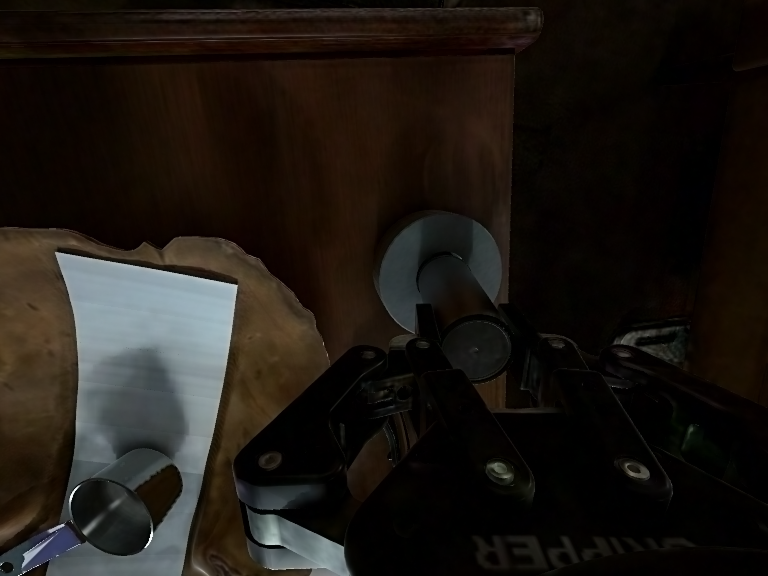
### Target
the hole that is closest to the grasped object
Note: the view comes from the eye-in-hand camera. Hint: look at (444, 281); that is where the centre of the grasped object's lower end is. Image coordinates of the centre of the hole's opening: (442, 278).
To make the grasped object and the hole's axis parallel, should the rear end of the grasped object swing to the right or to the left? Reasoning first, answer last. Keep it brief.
Leading end at (444, 281)
50 mm back along its center line: (461, 317)
If it were straight, that would be at (479, 307)
The difference has a component of 17.5 px to the left
At about 2.01 px/mm, that's 17.5 / 2.01 = 8.7 mm
Its rear end leans asin(8.7 / 50) = 10° that way, so its leading end points to the right
Answer: right

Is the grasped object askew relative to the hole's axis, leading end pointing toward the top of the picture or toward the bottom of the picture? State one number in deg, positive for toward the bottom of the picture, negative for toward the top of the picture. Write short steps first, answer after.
Leading end at (444, 281)
50 mm back along its center line: (461, 317)
If it were straight, that would be at (479, 307)
The difference has a component of 9.5 px toward the bottom of the picture
At about 2.0 px/mm, that's 9.5 / 2.0 = 4.8 mm
Its rear end leans asin(4.8 / 50) = 6° that way, so its leading end points toward the top of the picture
Answer: -6
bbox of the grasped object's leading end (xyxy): [417, 254, 472, 306]
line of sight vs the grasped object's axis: 22°
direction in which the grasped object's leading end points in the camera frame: [0.00, -0.37, 0.93]
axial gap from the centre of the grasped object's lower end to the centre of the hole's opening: 5.8 mm
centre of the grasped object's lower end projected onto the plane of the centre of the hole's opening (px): (441, 278)
